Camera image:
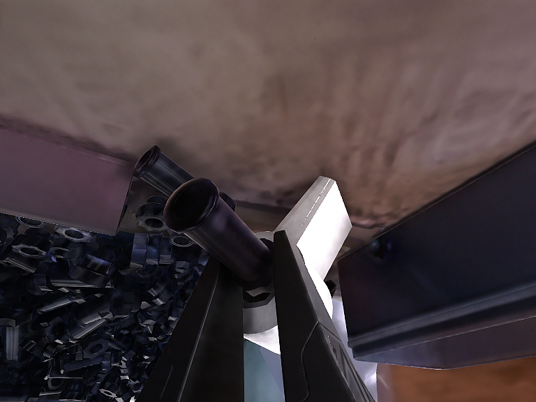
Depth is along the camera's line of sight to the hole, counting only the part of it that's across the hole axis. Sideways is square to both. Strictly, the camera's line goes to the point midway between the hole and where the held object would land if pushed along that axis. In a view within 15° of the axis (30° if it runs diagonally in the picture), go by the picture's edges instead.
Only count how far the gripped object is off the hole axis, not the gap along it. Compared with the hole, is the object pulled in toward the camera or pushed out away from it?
Pulled in
